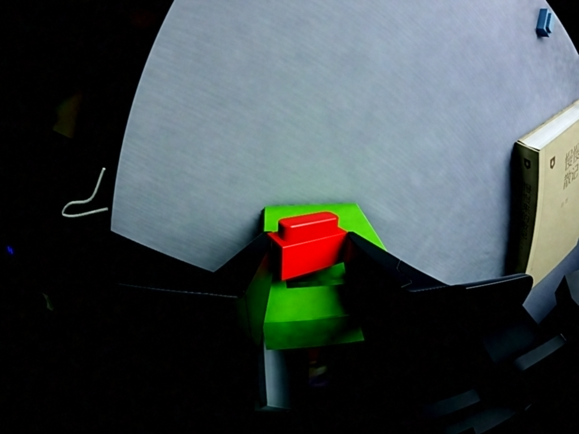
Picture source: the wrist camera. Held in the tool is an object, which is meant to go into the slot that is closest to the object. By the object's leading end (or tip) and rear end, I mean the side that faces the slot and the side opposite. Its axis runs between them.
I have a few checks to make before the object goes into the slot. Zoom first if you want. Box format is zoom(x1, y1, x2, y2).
zoom(240, 170, 420, 350)
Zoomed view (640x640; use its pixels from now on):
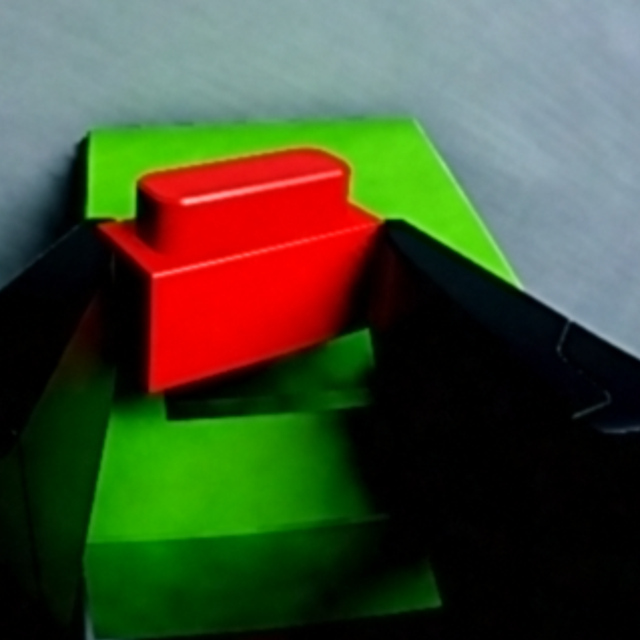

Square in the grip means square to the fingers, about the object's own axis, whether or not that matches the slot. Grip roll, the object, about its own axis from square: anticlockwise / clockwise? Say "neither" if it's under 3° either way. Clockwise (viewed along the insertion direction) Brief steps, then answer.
Across its leading end, its midline runs from (120, 363) to (338, 303)
Square in the fingers, that would run from (108, 330) to (362, 332)
So it's rolled about 28° anticlockwise
Answer: anticlockwise

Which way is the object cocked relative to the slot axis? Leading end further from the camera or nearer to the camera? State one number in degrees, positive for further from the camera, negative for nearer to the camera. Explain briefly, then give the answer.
If it were straight, the object would be seen about 49° from end-on
It's seen about 59° from end-on
Its rear end leans 59 - 49 = 10° further from the camera, so its leading end points nearer to the camera
Answer: -10

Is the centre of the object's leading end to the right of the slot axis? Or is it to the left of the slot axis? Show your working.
Leading end at (237, 332), slot at (293, 367)
Gap along the axis ≈ 6.0 mm
Pushed straight in, it lands at (235, 367)
Its miss has a component of 57.5 px to the left
Scale that way ≈ 7.6 px/mm
Offset = 57.5 / 7.6 = 7.6 mm
Answer: left

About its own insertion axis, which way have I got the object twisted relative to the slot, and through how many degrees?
Counterclockwise, through 24 degrees.

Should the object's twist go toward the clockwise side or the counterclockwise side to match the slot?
clockwise

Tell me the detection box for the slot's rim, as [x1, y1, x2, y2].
[159, 319, 434, 421]

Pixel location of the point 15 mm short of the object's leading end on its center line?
(243, 224)

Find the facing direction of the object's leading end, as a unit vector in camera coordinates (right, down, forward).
[-0.02, 0.94, 0.34]

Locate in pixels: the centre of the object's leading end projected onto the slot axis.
(296, 333)

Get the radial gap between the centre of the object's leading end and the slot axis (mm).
7.6
